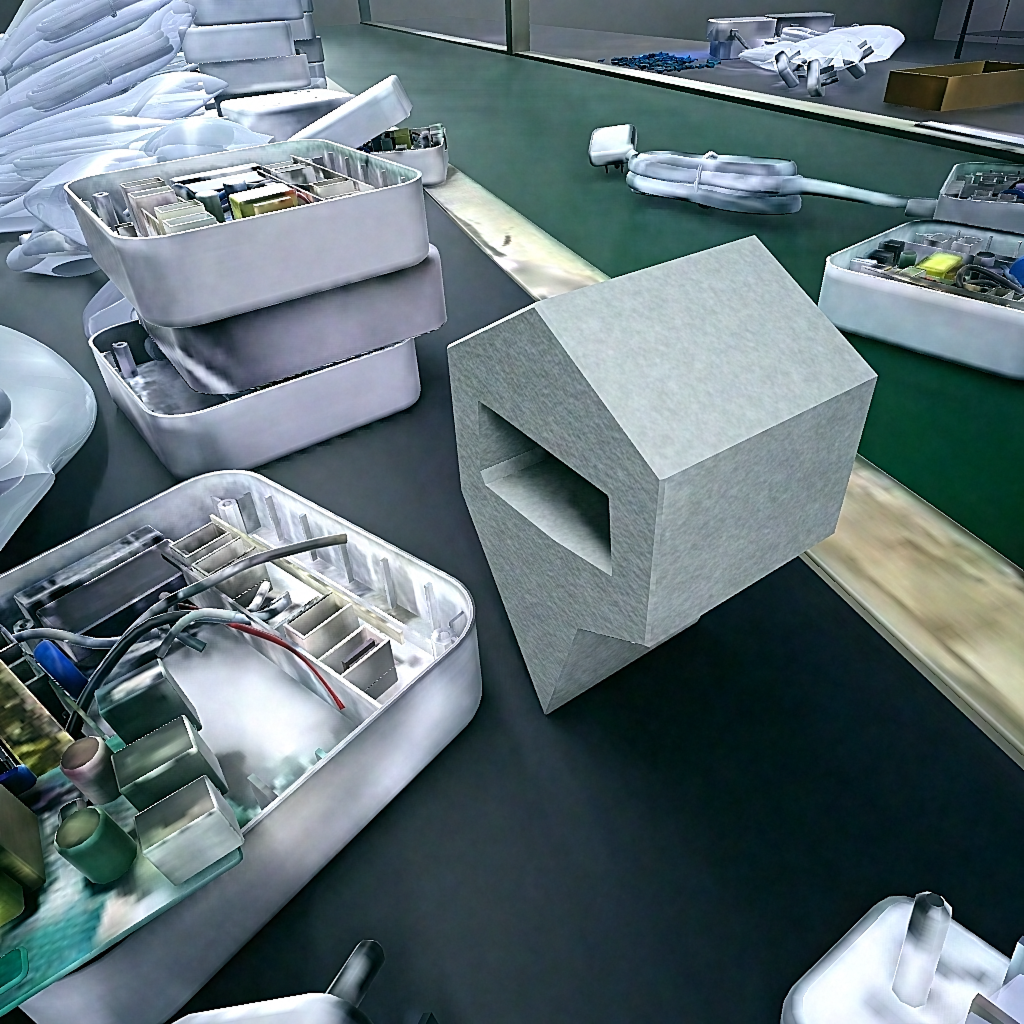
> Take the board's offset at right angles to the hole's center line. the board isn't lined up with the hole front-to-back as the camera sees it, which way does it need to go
forward, toward the camera

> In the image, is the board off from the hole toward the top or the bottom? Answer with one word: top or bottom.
bottom

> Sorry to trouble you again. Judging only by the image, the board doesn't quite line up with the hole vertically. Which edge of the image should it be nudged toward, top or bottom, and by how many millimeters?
Top, 15 mm

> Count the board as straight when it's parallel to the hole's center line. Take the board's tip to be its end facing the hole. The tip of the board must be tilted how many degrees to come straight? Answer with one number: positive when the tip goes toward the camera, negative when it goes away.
-6°

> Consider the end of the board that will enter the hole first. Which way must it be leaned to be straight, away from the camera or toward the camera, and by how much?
Away from the camera, 6°

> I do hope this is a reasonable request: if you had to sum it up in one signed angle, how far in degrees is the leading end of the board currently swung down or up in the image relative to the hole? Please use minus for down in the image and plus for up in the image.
+3°

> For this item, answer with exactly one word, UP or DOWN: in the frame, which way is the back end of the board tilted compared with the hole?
DOWN
